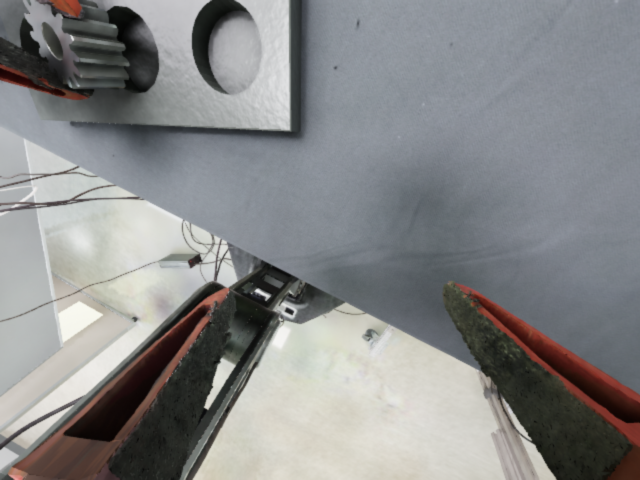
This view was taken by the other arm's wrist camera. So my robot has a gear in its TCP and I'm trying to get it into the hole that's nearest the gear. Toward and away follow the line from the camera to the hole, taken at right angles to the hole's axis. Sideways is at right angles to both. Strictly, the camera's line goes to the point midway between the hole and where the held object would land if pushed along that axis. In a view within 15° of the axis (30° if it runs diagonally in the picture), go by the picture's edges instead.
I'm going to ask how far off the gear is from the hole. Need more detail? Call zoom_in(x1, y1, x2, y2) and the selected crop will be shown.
zoom_in(40, 0, 200, 160)
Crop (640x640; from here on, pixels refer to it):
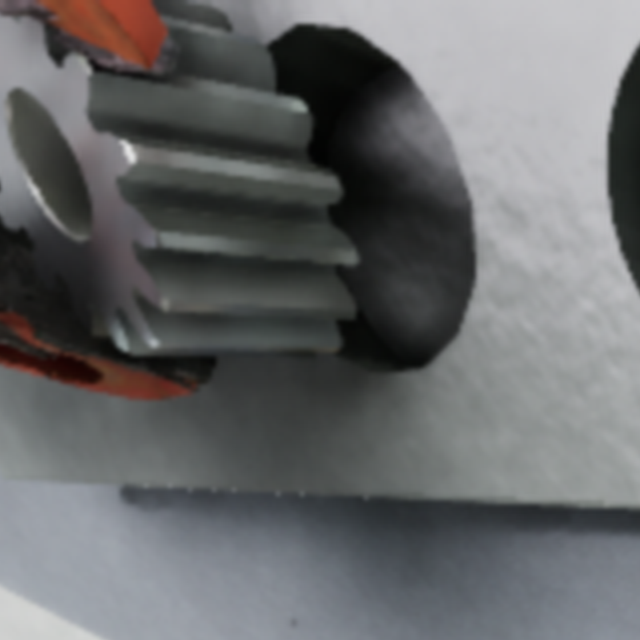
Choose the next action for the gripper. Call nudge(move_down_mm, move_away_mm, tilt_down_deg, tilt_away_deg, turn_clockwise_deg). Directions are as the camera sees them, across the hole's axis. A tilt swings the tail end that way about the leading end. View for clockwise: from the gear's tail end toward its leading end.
nudge(-2.1, -8.8, -10, -10, 0)
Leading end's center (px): [261, 195]
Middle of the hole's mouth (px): [353, 209]
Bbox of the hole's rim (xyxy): [234, 23, 474, 372]
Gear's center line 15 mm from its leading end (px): [142, 179]
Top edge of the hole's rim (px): [341, 25]
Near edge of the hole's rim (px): [477, 248]
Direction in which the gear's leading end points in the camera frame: [0.45, -0.46, 0.77]
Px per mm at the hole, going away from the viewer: 5.6
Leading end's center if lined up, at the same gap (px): [308, 194]
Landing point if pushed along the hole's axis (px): [308, 209]
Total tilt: 14.5°
